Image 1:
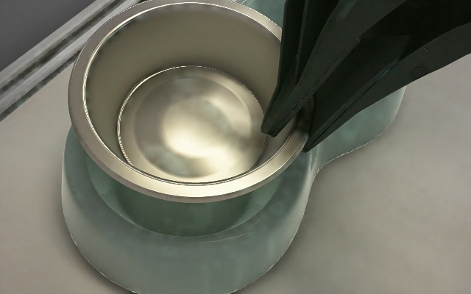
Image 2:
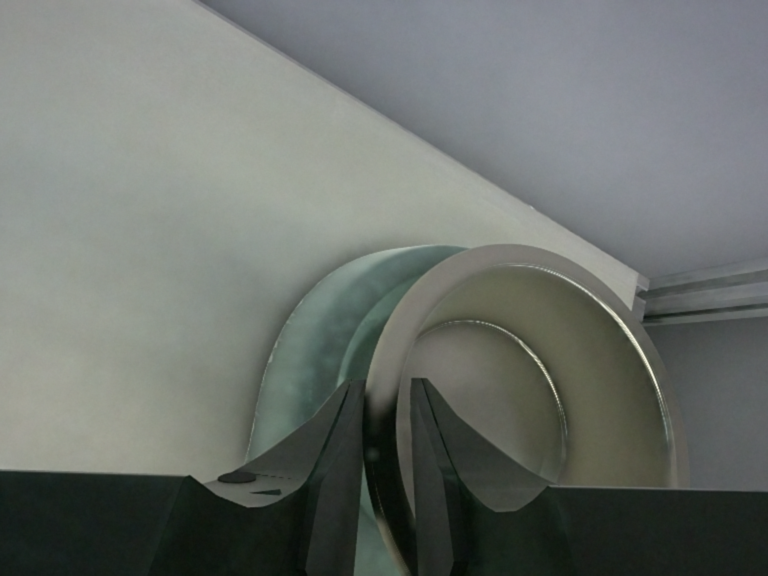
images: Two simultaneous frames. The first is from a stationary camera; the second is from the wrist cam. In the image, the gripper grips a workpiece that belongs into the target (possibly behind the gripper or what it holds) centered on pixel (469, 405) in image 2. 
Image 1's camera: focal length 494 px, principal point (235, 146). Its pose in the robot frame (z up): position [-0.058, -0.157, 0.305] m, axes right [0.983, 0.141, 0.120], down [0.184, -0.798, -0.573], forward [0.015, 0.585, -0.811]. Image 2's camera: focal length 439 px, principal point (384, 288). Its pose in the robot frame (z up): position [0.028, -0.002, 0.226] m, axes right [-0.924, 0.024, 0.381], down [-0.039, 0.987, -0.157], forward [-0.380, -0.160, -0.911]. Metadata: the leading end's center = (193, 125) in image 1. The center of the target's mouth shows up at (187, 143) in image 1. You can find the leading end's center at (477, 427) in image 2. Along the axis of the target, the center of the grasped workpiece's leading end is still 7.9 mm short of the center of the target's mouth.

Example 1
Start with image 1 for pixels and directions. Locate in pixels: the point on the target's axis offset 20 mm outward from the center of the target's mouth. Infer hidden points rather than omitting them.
(189, 123)

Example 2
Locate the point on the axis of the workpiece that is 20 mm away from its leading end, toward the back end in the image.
(194, 108)

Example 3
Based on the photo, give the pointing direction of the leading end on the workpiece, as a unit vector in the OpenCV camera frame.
[-0.10, 0.47, 0.88]

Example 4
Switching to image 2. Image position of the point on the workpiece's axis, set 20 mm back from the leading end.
(507, 427)

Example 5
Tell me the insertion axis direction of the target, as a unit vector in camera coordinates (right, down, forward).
[-0.38, 0.16, 0.91]

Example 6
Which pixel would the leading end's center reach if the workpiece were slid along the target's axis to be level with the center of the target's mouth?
(467, 425)

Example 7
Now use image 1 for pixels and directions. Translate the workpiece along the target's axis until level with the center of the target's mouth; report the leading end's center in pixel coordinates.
(192, 133)

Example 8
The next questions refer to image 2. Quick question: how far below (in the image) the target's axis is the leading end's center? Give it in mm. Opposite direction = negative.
8.7

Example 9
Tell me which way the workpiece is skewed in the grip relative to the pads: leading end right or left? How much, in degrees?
24 deg left

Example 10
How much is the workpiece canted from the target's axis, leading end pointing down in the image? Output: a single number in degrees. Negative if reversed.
7

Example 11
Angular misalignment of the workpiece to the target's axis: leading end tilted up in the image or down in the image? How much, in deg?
7 deg down

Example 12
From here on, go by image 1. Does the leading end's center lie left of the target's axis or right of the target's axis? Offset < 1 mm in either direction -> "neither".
Right

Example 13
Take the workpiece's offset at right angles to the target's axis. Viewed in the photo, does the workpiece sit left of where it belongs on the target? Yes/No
No

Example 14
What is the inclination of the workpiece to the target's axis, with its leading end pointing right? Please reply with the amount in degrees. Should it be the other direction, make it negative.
1
